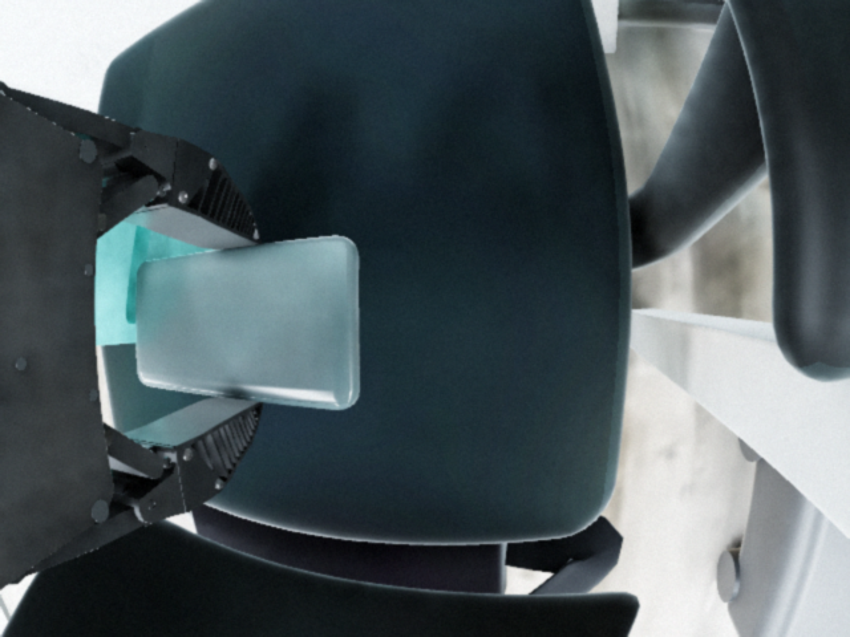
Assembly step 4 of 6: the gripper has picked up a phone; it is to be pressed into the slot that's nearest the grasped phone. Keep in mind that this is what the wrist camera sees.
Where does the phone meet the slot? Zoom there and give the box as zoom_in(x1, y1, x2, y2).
zoom_in(40, 100, 490, 550)
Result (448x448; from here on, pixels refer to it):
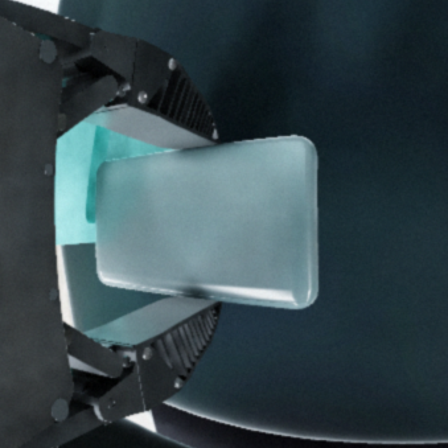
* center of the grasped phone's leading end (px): (98, 222)
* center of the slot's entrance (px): (98, 163)
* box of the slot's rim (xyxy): [85, 101, 112, 223]
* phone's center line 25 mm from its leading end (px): (126, 222)
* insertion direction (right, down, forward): [-0.94, -0.19, 0.29]
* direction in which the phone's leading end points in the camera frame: [-0.96, 0.01, 0.28]
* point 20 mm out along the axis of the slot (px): (118, 167)
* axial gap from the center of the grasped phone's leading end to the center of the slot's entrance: 7.7 mm
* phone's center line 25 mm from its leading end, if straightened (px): (125, 233)
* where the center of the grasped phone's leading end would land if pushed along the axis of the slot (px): (91, 220)
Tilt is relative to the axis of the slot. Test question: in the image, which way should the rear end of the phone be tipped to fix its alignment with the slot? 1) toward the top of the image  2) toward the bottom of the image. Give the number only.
2
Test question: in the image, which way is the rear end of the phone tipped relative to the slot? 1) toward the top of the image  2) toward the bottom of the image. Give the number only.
1
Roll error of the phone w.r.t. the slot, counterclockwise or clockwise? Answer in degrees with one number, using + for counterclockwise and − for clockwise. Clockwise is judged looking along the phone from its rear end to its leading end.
-1.5
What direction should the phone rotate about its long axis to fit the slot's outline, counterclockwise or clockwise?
counterclockwise
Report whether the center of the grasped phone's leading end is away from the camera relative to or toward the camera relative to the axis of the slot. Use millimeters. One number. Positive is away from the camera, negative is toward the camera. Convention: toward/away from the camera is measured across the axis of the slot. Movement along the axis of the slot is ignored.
+5.9
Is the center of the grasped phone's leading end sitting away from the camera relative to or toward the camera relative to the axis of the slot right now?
away
